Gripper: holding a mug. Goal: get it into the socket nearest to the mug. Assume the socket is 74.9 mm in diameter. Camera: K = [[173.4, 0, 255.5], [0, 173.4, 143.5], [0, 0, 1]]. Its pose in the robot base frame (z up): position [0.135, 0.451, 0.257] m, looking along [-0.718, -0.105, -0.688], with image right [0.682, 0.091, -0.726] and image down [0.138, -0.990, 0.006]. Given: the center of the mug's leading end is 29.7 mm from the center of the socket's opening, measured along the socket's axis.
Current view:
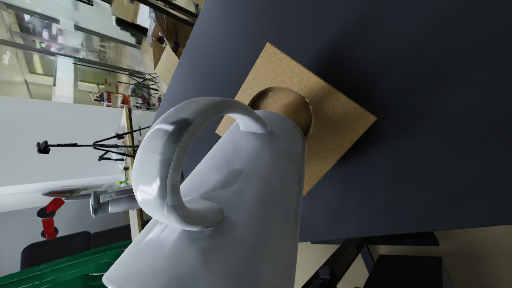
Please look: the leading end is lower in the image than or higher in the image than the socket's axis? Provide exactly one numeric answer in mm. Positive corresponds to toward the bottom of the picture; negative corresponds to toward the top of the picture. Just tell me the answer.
15
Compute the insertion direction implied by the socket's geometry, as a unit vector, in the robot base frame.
[-0.57, 0.17, -0.80]
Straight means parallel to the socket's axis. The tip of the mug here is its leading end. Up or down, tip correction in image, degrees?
Down 26°
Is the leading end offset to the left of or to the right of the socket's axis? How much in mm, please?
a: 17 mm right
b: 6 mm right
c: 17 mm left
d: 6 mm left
d
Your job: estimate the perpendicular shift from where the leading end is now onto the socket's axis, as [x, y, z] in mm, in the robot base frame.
[5.5, 15.4, -0.7]
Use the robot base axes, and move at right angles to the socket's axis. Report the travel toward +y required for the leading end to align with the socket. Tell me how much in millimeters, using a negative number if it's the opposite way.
15
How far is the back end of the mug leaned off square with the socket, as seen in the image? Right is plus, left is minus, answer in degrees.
-8°
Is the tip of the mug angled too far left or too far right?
Too far right
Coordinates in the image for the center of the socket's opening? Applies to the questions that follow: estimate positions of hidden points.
(277, 122)
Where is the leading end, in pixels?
(267, 142)
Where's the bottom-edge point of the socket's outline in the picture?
(276, 155)
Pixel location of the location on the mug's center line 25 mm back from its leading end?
(259, 161)
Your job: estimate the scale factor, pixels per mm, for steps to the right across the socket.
0.9
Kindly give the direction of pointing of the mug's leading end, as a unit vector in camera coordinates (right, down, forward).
[0.32, -0.64, 0.70]
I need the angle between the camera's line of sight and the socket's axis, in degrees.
9
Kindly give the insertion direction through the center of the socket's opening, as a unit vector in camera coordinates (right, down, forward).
[0.21, -0.25, 0.94]
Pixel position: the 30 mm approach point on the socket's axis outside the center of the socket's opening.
(274, 126)
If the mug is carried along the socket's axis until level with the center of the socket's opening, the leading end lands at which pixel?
(271, 135)
